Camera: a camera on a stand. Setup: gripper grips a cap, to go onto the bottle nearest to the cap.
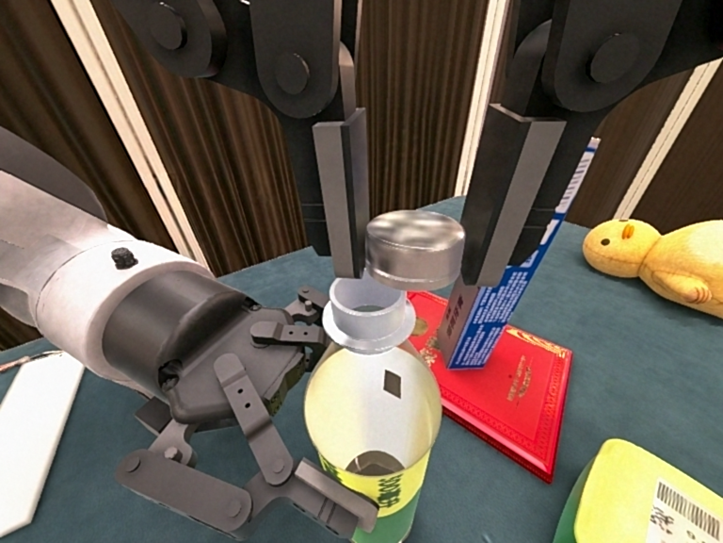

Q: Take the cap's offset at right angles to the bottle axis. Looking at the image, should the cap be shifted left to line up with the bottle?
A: Yes

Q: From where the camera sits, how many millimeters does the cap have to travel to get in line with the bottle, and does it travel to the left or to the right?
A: 13.3 mm, to the left

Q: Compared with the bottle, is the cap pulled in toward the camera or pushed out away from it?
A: Pushed out

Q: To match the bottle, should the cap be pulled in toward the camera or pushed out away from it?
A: Pulled in

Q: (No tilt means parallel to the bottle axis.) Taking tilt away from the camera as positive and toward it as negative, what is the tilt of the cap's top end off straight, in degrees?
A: +2°

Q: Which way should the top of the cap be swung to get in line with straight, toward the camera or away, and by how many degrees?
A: Toward the camera, 2°
